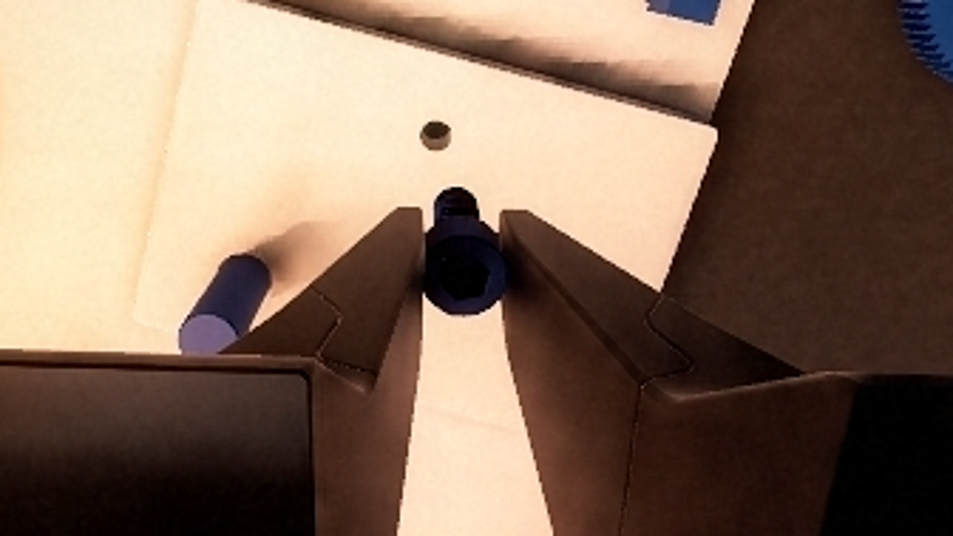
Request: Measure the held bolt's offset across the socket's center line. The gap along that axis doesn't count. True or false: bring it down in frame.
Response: True
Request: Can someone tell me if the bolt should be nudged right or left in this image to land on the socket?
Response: It should be nudged left.
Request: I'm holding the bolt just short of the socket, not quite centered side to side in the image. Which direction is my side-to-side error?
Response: Rightward.
